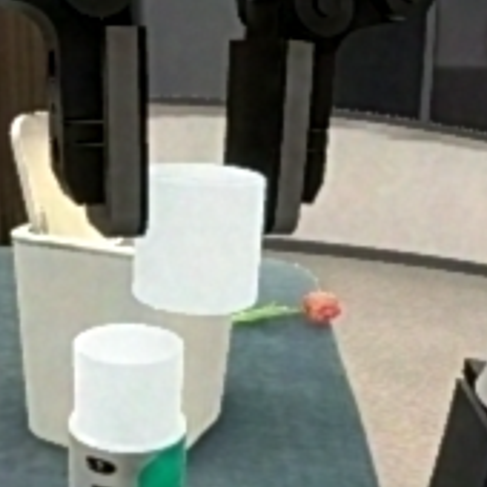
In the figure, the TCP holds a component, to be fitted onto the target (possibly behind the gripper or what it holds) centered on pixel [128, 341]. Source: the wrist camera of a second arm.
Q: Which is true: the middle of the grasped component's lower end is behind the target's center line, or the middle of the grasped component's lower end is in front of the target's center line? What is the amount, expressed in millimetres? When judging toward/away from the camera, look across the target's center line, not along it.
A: Behind, 9.2 mm
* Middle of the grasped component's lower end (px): (194, 294)
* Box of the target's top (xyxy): [73, 322, 184, 363]
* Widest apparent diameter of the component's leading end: 123 px
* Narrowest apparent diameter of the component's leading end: 37 px
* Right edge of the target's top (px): (184, 344)
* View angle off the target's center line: 68°
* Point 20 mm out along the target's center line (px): (129, 235)
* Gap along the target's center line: 6.7 mm
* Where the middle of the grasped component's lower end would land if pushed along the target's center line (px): (192, 327)
